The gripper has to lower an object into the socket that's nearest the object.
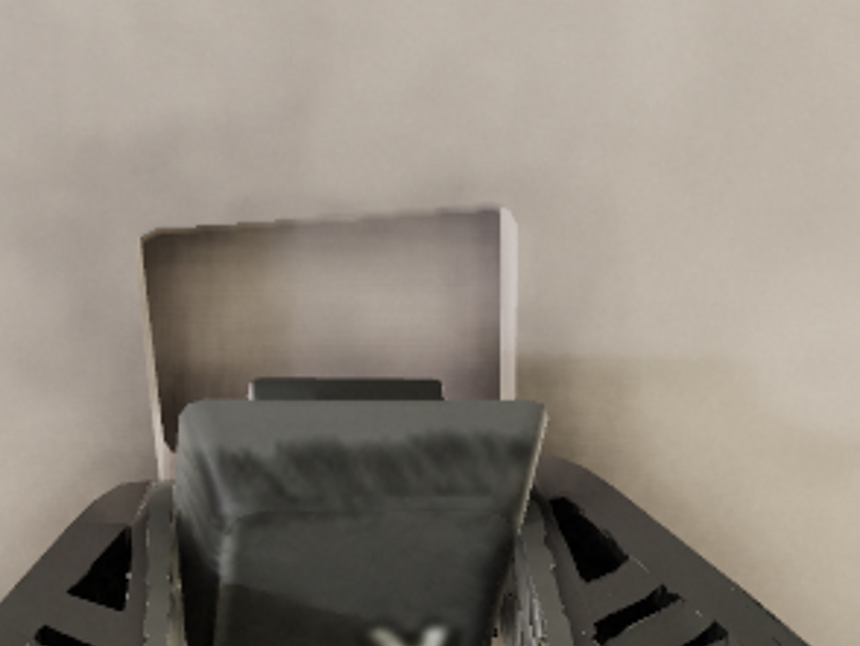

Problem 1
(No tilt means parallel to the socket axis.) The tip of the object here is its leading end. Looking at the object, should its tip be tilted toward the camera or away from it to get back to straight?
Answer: away

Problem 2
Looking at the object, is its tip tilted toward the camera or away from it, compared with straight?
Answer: toward

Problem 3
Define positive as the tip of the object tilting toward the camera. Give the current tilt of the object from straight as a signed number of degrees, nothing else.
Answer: 9

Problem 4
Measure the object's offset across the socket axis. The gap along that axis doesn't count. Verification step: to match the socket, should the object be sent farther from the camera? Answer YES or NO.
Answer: NO

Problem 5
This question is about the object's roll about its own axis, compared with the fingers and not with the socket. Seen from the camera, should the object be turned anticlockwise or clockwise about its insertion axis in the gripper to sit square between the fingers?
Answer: Anticlockwise

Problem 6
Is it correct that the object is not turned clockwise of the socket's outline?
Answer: No
